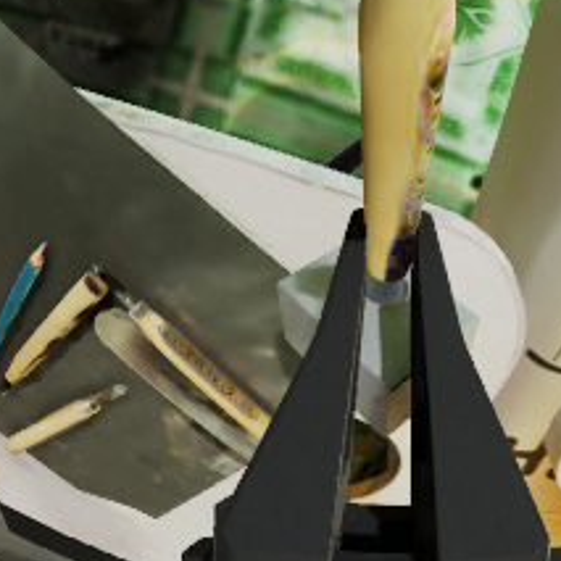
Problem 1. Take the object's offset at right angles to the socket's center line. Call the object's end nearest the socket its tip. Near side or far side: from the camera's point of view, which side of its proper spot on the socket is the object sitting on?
Near side
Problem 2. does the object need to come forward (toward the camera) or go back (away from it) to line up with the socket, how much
back, 2.7 mm
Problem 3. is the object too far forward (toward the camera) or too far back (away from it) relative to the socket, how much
too far forward, 2.7 mm
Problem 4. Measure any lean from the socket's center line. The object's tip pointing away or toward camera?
away
